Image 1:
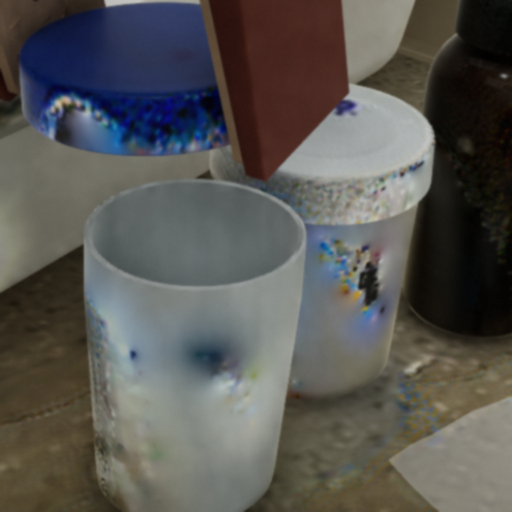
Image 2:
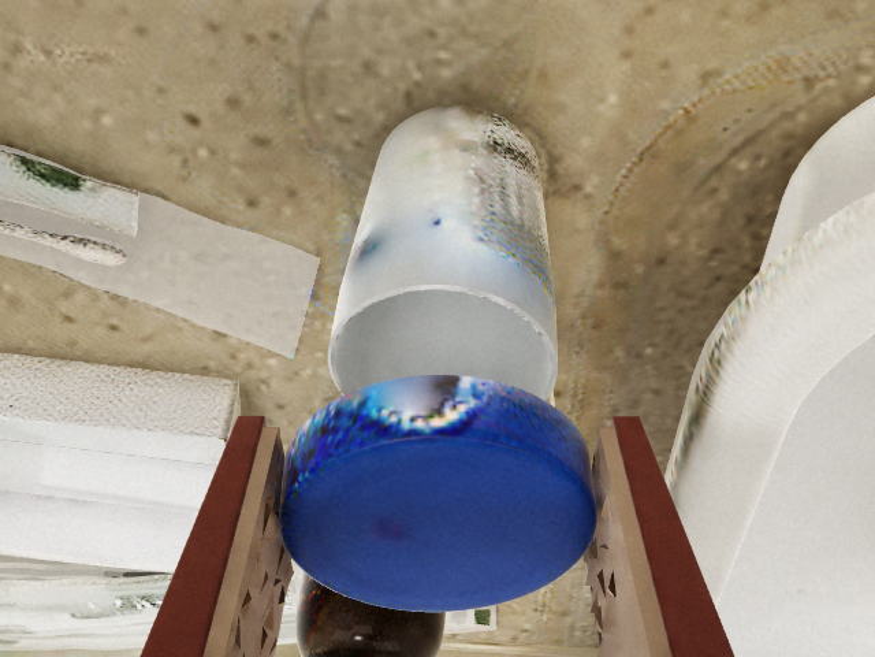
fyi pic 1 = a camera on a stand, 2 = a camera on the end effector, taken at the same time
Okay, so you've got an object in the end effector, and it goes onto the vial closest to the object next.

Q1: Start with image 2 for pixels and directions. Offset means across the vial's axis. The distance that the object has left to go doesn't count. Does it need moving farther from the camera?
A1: Yes.
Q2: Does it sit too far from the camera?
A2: No.
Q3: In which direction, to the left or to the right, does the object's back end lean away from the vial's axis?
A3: Right
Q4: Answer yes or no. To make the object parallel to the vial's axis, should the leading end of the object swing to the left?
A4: No
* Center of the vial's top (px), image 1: [197, 229]
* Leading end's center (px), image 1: [159, 101]
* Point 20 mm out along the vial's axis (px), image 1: [202, 122]
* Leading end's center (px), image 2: [437, 474]
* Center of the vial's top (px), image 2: [442, 369]
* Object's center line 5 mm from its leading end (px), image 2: [437, 506]
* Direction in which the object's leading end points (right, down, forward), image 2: [-0.02, -0.71, 0.70]
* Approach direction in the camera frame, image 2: [0.06, -0.72, 0.69]
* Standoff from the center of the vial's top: 27 mm
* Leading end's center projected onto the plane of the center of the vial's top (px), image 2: [448, 327]
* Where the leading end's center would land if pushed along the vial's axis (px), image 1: [154, 251]
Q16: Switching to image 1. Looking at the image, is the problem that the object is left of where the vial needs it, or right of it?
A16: It's left of it.
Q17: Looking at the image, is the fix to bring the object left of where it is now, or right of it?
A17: The fix is to bring it right.
